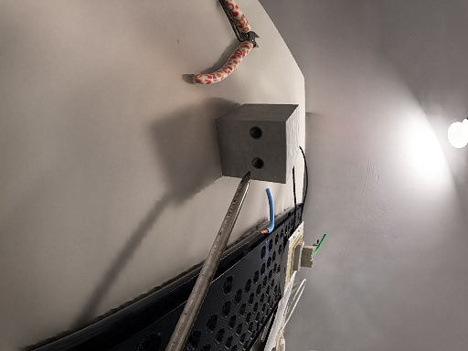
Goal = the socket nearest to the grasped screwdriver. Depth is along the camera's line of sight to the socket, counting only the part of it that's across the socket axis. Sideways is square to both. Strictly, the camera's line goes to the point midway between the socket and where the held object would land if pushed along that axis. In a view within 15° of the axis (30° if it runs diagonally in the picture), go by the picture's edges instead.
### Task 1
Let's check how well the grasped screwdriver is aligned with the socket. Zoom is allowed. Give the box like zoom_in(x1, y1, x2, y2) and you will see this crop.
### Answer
zoom_in(200, 130, 300, 230)
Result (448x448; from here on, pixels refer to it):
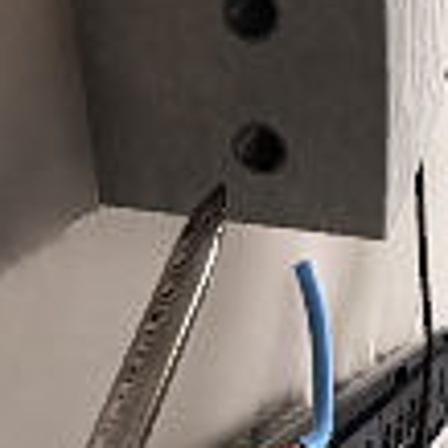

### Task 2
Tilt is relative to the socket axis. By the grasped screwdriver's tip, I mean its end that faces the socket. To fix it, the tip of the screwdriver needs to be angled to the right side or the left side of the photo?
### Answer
It needs to be angled to the right side.

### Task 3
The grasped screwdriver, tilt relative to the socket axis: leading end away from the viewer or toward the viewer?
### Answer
Toward

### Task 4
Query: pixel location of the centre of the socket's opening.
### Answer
(259, 149)

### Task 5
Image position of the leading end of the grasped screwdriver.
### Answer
(223, 187)

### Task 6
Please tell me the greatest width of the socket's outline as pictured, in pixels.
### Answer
49 px

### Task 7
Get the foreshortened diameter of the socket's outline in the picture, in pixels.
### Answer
41 px

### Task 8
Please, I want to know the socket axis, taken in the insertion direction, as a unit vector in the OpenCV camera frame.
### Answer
[0.41, -0.47, 0.78]

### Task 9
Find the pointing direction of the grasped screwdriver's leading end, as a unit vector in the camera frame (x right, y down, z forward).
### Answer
[0.32, -0.67, 0.67]

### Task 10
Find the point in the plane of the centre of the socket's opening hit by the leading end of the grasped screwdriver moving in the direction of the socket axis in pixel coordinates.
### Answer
(258, 142)
